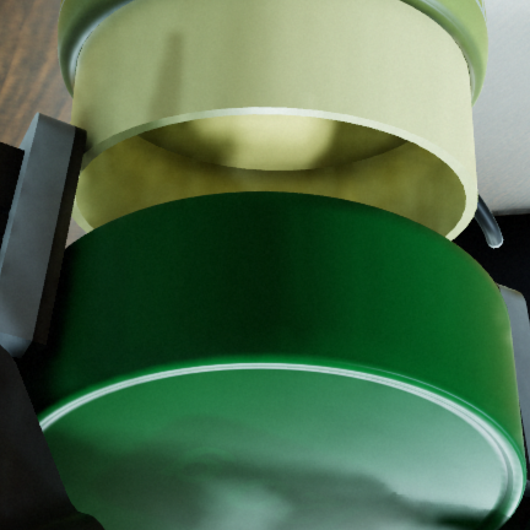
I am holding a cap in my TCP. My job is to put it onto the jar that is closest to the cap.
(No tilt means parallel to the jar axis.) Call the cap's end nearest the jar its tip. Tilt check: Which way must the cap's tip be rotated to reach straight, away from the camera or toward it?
The tip must be rotated 17° toward the camera.
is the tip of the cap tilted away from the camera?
yes
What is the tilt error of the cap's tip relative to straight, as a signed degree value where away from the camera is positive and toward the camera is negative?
+17°
